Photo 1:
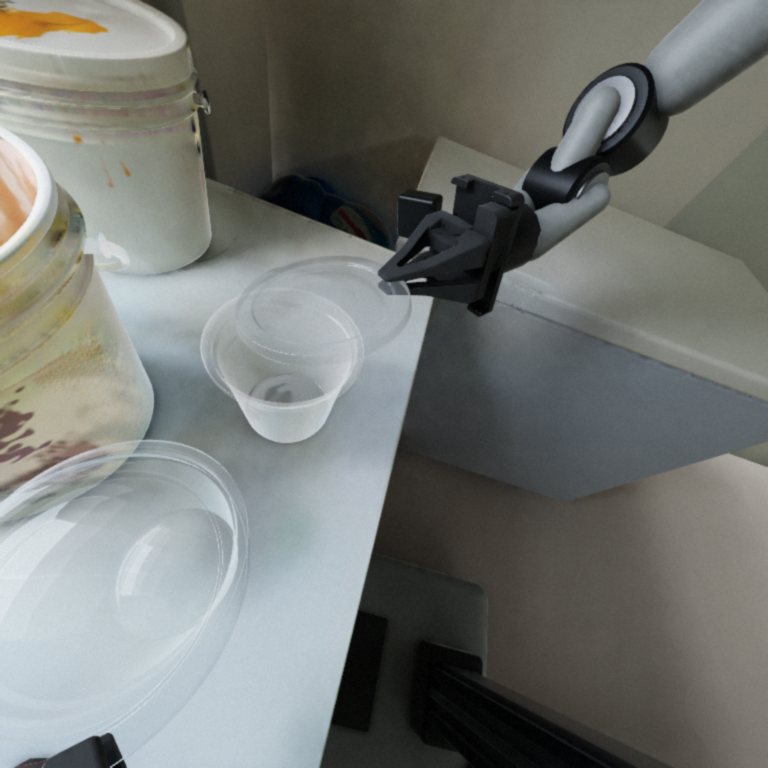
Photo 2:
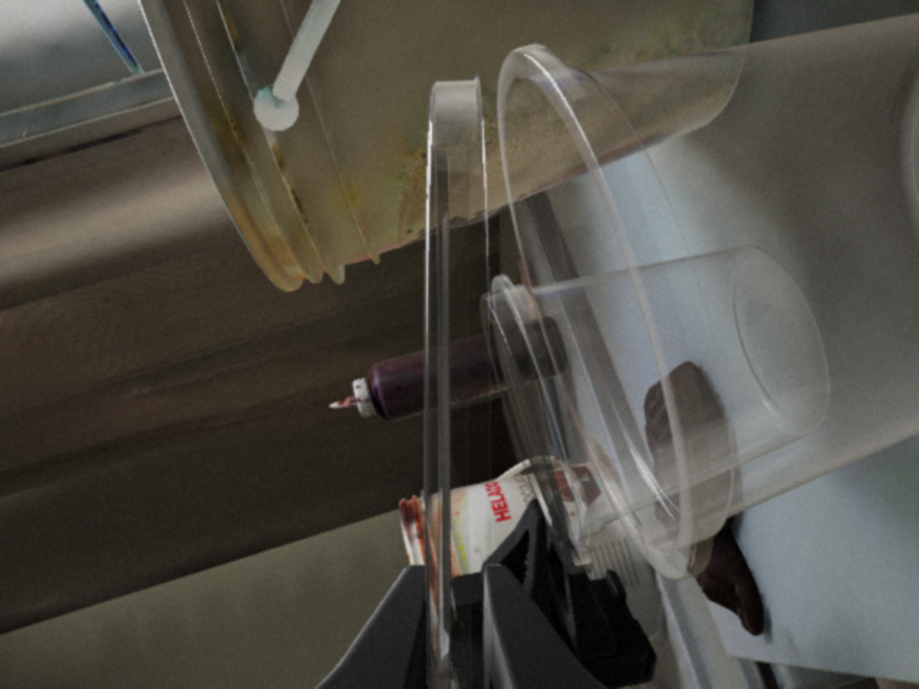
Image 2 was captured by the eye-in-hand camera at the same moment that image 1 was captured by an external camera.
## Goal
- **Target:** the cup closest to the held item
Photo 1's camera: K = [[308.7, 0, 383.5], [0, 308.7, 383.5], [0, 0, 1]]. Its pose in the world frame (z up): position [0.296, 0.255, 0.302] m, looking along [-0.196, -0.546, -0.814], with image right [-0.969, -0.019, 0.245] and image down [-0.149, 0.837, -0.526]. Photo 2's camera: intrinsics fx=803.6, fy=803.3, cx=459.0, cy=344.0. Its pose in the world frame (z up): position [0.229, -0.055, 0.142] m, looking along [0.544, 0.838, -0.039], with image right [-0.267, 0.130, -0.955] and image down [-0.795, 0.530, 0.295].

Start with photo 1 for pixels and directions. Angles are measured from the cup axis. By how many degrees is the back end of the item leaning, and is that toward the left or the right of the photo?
14°, toward the left.
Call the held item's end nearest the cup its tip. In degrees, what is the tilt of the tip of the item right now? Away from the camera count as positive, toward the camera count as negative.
-10°
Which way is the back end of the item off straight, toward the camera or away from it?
Away from the camera, by 10°.
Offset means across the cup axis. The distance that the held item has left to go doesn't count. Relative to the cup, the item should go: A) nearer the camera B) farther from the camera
A
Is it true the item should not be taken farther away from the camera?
Yes
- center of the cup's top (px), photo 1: [288, 340]
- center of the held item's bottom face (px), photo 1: [326, 305]
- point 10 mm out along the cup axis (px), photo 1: [288, 332]
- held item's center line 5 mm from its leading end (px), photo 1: [324, 299]
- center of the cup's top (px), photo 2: [577, 319]
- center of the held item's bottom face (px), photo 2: [474, 418]
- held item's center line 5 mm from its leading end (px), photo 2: [448, 418]
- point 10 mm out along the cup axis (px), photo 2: [535, 332]
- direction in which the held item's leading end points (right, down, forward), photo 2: [1.00, 0.00, 0.01]
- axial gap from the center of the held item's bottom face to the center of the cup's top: 29.6 mm
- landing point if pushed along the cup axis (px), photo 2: [620, 373]
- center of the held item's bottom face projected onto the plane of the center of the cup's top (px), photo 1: [322, 331]
